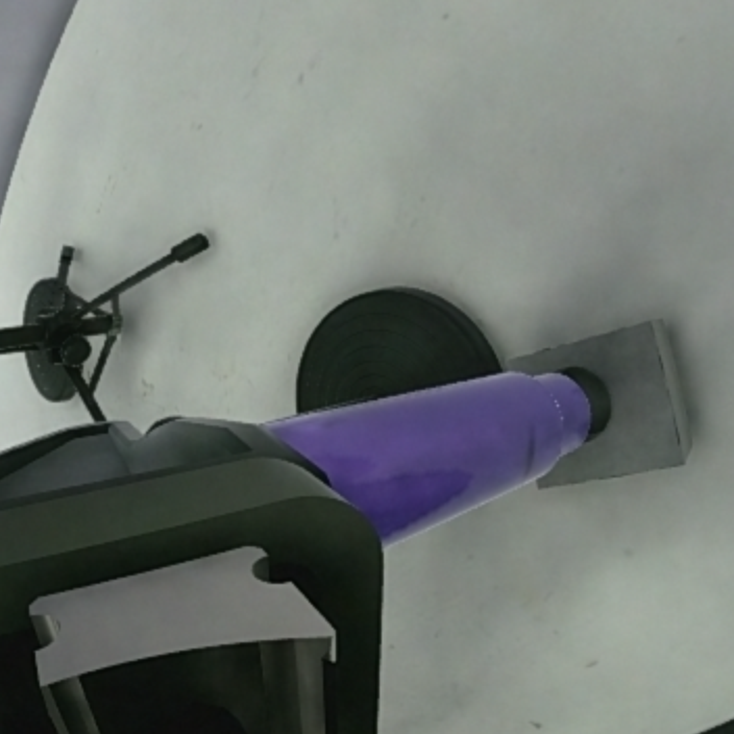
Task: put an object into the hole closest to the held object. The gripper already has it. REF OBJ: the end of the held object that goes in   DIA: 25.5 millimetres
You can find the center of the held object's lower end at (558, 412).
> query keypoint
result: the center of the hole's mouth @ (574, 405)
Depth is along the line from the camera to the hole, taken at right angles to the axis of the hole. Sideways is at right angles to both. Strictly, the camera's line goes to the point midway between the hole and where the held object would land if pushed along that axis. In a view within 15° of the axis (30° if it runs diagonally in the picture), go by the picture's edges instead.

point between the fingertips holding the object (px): (67, 537)
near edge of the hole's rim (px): (606, 387)
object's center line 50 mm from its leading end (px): (449, 449)
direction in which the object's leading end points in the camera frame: [0.79, -0.21, 0.57]
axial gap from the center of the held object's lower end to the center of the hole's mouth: 18.9 mm
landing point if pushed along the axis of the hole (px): (574, 403)
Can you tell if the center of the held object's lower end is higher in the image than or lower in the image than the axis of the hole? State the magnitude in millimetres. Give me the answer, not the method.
higher, 0.4 mm
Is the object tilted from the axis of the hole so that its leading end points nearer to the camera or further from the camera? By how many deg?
nearer, 14°
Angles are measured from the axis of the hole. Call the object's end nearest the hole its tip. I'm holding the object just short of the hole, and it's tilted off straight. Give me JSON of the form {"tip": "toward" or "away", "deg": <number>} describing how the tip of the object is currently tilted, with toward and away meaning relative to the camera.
{"tip": "toward", "deg": 14}
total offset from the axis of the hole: 0.7 mm
